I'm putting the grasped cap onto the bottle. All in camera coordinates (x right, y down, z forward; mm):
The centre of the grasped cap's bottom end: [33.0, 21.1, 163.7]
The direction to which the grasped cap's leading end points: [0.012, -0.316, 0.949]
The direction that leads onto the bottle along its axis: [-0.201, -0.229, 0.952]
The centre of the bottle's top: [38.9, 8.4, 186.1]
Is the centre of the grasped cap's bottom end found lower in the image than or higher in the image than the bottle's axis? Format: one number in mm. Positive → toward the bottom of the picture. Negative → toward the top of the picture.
7

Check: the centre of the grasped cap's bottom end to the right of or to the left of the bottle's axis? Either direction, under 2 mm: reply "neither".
Left

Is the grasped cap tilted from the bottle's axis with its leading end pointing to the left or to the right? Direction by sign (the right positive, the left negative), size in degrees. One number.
12

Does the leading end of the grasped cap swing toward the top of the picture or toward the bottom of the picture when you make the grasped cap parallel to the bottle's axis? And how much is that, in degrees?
5° down
